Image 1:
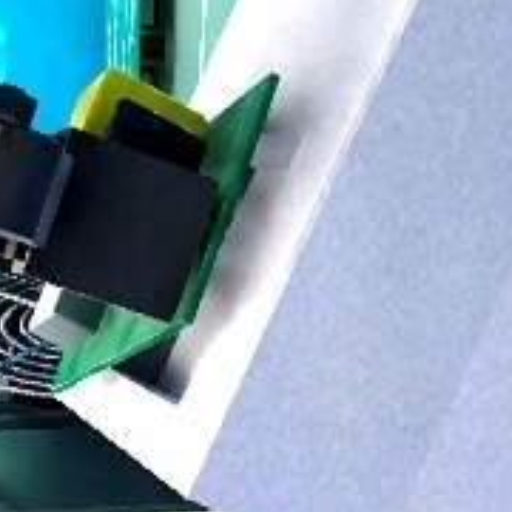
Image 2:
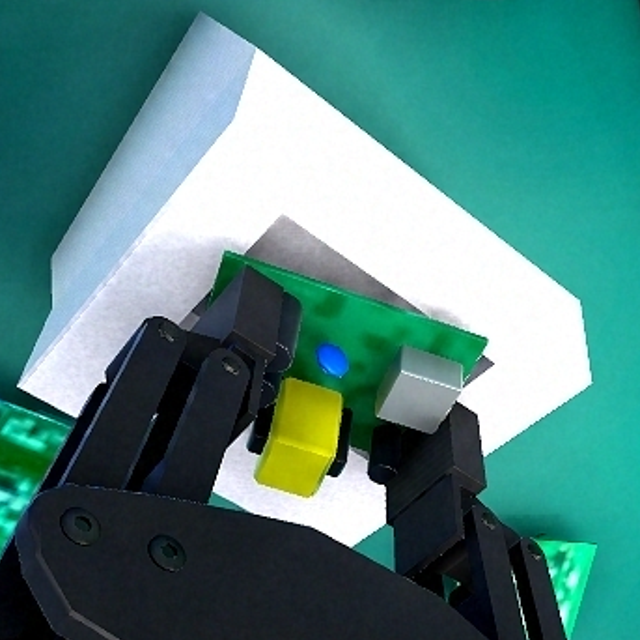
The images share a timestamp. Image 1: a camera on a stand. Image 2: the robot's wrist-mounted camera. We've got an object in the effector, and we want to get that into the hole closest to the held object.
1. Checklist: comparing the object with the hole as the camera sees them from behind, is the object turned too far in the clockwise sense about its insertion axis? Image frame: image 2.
No
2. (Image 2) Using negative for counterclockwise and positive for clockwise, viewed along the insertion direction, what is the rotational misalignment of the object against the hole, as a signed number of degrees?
-20°
